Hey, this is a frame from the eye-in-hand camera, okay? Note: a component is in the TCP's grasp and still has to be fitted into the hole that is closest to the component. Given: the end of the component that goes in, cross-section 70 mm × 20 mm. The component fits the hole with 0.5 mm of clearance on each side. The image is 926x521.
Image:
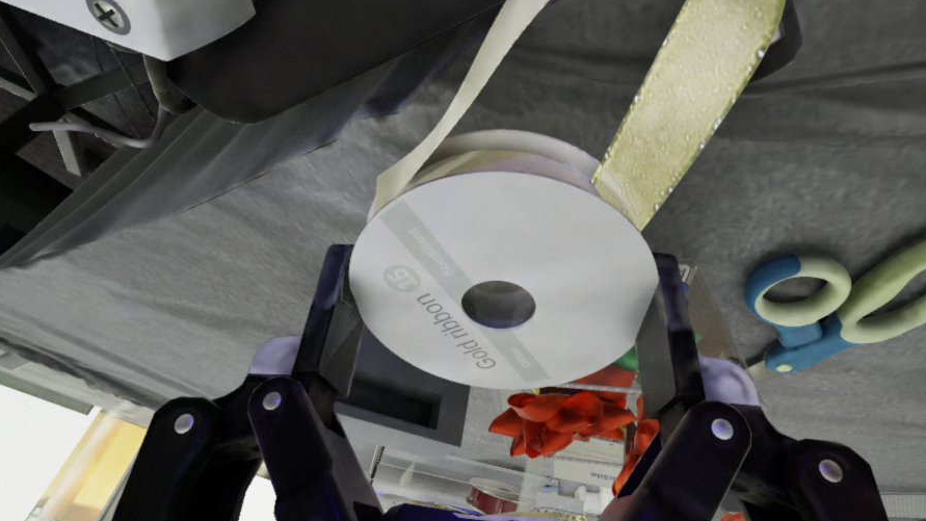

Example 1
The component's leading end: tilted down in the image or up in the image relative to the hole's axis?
down

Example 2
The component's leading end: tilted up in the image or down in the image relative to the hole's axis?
down

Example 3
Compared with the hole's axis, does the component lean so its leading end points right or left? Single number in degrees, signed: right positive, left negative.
5

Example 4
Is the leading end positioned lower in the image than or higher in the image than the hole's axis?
lower

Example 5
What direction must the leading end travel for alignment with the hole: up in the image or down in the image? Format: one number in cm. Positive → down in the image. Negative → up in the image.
-1.82
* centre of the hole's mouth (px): x=382, y=395
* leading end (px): x=459, y=359
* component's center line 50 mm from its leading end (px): x=508, y=260
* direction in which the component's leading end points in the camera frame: [-0.29, 0.67, 0.69]
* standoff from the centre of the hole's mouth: 10.53 cm
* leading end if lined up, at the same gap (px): x=441, y=310
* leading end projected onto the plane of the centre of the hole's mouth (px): x=392, y=429
